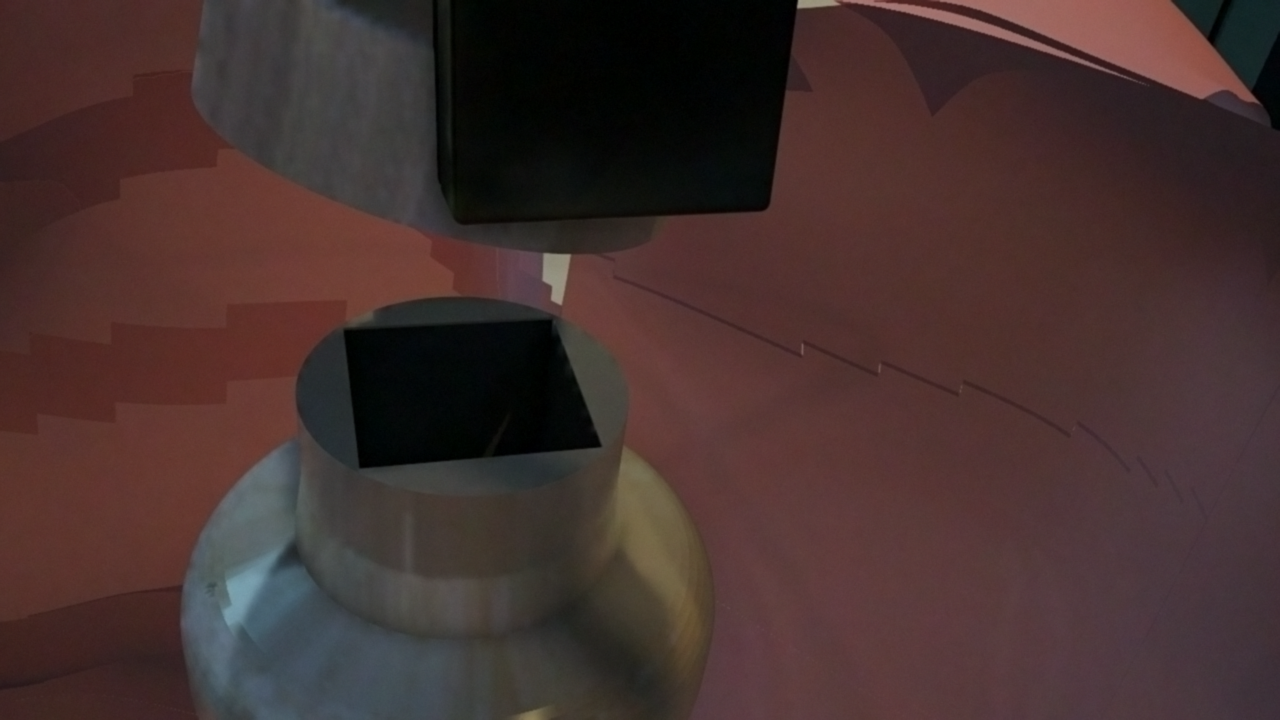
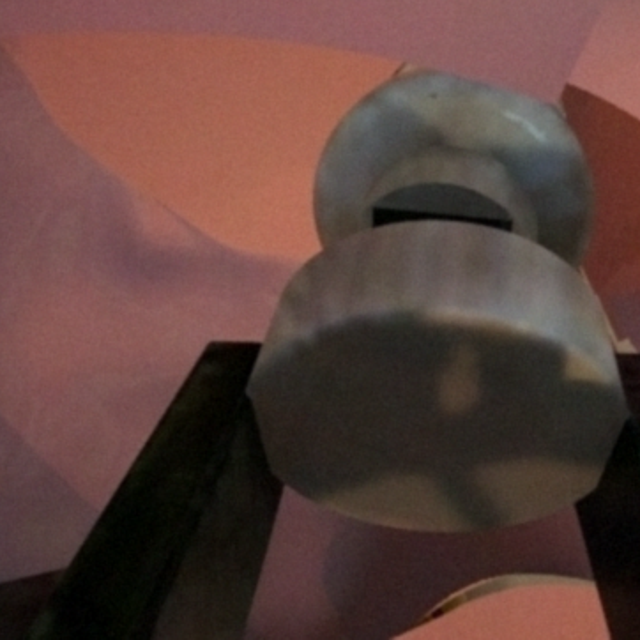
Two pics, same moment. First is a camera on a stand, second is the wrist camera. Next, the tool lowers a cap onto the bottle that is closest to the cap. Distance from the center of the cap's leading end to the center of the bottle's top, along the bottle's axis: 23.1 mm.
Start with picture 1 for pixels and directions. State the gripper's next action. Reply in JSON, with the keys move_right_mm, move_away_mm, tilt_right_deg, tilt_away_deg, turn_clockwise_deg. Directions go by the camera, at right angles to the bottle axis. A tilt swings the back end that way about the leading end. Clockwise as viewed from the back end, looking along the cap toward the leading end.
{"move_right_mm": 2.5, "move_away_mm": -1.9, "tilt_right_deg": -13, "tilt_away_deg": -6, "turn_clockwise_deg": 0}

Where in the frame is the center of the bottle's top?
[466, 382]

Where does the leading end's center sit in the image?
[444, 142]

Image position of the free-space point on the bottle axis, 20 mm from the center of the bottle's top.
[473, 188]

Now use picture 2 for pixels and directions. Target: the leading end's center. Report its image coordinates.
[439, 353]

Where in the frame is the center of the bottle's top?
[438, 276]

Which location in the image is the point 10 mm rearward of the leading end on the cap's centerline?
[435, 426]

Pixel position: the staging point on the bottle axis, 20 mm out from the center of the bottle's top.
[423, 351]

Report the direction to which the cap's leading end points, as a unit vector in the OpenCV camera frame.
[0.03, -0.64, 0.77]

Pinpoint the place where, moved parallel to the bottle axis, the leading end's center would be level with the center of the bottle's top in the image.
[453, 265]

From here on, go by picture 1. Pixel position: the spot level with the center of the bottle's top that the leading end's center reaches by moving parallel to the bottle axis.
[439, 370]
